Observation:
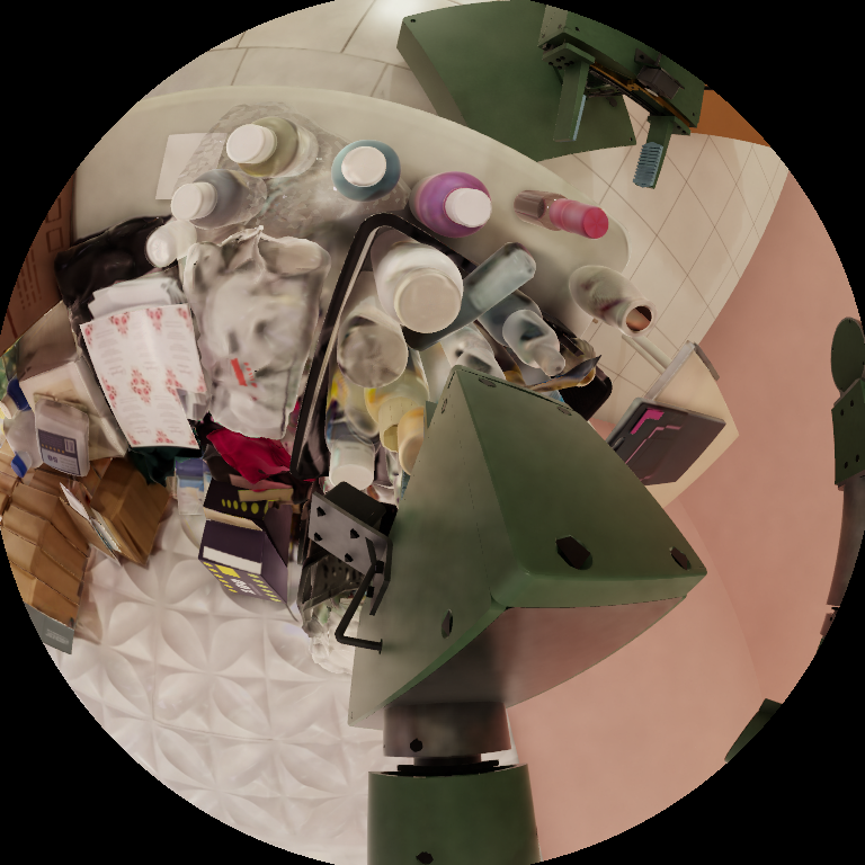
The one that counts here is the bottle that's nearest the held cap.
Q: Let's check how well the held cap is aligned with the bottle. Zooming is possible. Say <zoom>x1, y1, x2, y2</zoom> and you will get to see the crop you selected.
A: <zoom>340, 340, 490, 490</zoom>
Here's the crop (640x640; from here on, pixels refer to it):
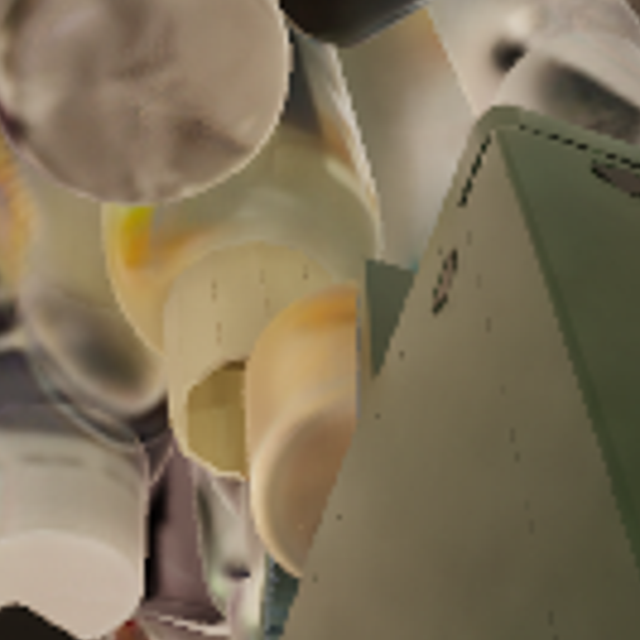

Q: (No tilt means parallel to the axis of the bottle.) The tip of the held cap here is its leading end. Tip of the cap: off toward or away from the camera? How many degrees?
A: Away, 15°

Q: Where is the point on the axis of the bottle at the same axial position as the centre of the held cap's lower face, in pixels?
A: (272,452)

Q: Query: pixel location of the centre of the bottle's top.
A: (267,417)

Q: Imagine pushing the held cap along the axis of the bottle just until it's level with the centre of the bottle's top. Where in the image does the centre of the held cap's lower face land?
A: (355,351)

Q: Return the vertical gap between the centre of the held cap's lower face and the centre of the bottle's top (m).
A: 0.0084

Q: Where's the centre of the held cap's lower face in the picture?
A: (363,385)

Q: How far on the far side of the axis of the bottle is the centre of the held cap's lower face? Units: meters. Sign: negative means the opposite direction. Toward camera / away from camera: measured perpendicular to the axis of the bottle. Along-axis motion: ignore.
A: -0.0121

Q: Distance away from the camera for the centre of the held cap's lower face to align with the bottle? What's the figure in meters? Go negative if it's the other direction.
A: 0.0121

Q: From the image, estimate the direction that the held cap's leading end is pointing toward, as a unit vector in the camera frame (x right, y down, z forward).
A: [-0.13, -0.51, 0.85]

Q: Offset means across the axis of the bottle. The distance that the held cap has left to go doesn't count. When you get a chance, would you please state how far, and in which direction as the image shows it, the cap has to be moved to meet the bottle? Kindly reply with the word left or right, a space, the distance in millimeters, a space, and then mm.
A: left 17.2 mm

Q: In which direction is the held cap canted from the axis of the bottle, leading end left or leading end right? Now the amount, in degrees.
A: 1° right

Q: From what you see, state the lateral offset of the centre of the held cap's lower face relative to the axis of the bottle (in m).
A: 0.0210
